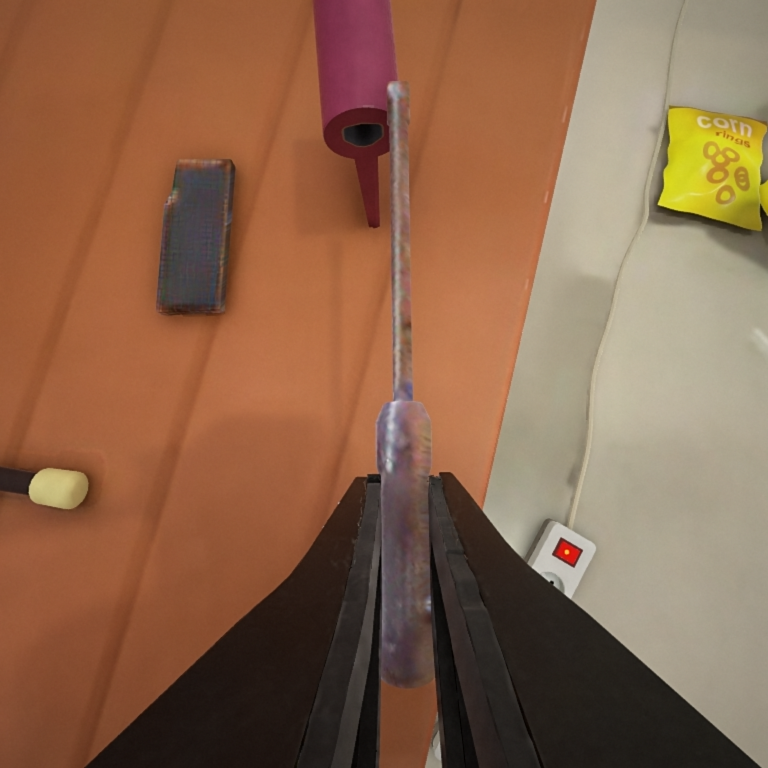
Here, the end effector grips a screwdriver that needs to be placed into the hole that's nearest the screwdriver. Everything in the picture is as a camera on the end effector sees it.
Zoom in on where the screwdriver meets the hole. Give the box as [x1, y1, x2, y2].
[260, 0, 550, 290]
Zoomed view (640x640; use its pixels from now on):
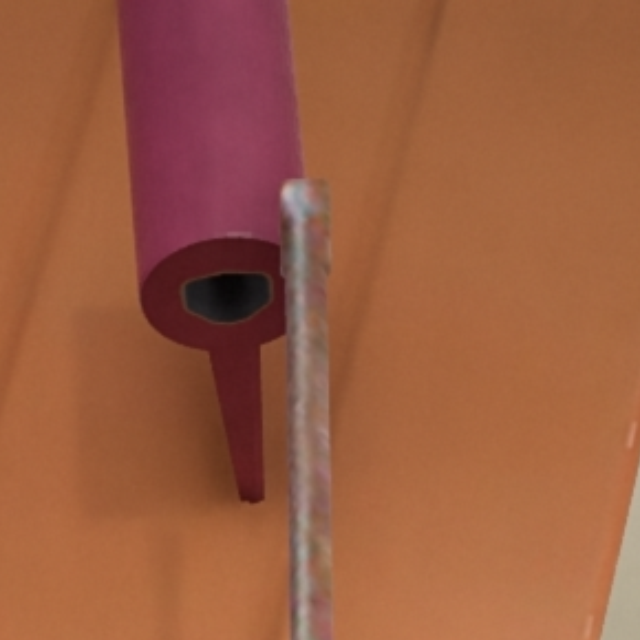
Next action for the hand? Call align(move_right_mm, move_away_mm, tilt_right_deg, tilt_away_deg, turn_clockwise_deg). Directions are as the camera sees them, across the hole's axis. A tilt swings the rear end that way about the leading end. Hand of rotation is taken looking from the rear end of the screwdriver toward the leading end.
align(-9.7, 18.7, 4, 0, 0)
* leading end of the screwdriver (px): (304, 184)
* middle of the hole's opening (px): (228, 298)
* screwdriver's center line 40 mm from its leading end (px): (310, 554)
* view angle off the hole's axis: 55°
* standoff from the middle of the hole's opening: 1 mm
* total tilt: 4°
